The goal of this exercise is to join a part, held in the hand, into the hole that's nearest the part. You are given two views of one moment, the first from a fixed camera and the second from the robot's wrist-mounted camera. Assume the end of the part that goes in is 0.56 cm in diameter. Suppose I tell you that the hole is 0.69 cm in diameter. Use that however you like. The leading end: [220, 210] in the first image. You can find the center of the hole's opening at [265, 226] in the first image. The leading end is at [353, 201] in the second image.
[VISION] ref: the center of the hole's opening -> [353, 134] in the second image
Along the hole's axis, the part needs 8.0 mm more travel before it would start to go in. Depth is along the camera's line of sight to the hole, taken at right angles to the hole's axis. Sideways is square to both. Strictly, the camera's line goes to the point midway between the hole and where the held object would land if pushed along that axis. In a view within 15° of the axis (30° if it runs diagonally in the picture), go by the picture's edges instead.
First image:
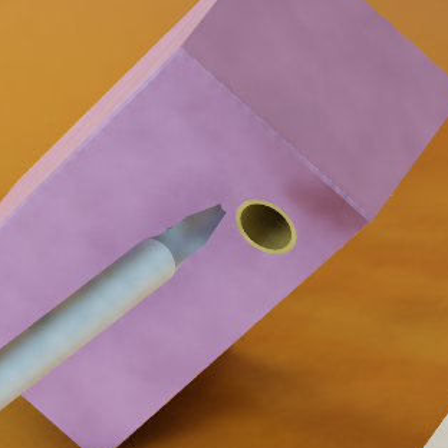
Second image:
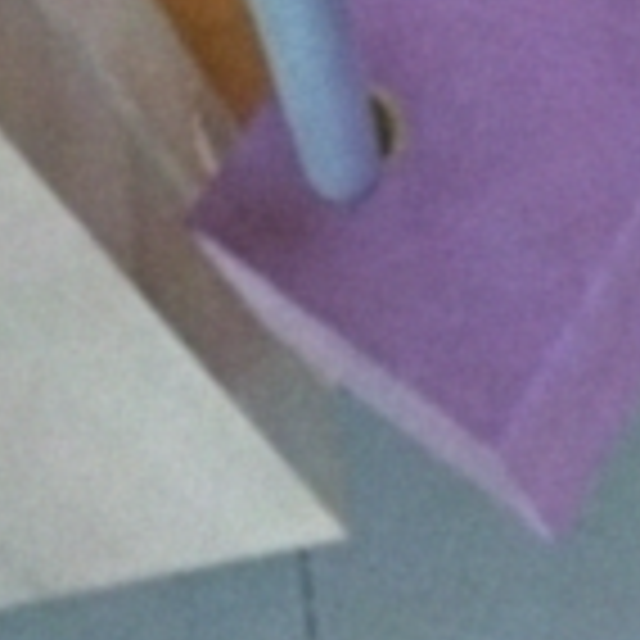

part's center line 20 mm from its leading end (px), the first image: [120, 286]
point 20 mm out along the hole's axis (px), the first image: [191, 325]
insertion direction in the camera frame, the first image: [0.45, -0.58, 0.68]
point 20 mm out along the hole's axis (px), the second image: [293, 33]
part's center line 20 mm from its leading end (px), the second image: [334, 130]
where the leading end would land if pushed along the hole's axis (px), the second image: [376, 237]
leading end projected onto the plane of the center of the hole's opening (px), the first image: [249, 171]

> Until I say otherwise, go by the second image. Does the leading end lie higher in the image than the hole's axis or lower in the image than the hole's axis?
lower

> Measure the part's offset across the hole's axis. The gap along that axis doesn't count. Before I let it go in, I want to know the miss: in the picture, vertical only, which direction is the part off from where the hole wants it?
Down

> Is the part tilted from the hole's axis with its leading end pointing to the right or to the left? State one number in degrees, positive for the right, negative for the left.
-9

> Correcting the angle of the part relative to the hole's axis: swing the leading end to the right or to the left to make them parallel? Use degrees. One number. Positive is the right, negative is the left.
9

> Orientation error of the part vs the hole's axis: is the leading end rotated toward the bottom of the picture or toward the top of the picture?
up

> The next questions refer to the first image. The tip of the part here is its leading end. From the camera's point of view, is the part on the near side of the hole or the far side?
The near side.

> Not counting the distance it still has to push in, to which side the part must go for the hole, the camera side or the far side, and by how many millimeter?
To the far side, 6 mm.
